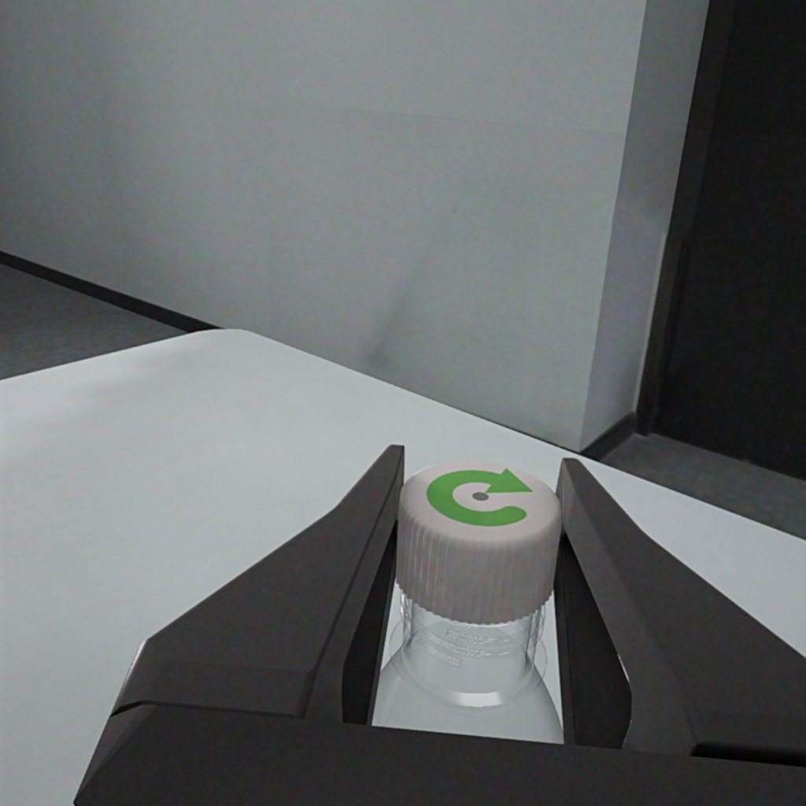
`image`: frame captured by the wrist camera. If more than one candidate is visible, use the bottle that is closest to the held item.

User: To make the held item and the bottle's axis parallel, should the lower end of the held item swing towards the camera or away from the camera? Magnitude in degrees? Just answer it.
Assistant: 0°
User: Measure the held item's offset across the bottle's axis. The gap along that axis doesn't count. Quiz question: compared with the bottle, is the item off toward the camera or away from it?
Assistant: Toward it
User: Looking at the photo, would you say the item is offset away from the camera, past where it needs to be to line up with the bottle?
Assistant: No
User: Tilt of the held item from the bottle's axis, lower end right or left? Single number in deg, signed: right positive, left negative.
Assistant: 0
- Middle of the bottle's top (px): [474, 582]
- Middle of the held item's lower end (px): [473, 571]
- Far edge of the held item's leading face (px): [477, 527]
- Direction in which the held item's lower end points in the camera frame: [-0.05, 0.91, 0.41]
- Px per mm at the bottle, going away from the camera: 3.0
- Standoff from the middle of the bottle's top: 3.8 mm
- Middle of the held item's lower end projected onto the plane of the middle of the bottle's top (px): [471, 587]
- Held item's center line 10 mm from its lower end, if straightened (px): [477, 527]
